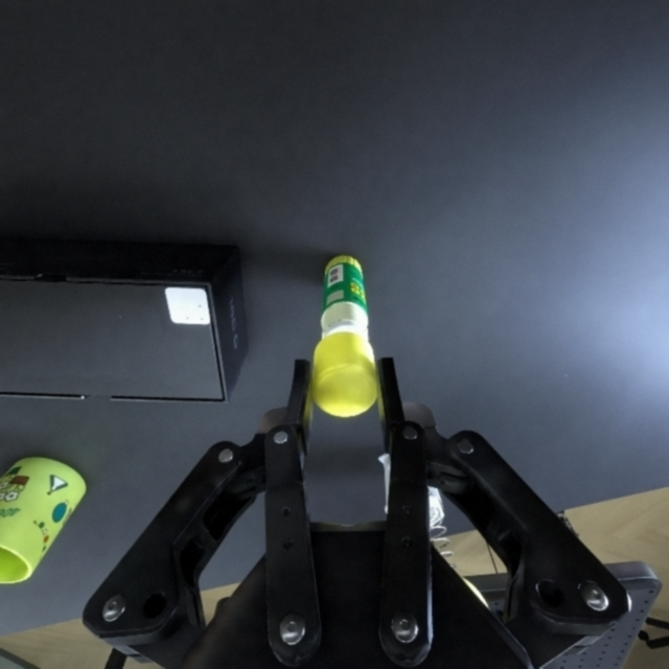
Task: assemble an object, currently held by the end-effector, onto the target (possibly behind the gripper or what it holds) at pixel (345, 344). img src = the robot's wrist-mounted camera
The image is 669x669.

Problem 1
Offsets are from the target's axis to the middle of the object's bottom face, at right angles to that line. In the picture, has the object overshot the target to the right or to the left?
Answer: It has overshot to the left.
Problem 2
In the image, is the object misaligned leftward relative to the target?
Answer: Yes
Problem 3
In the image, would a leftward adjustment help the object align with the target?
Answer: No
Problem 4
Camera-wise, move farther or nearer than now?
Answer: Farther
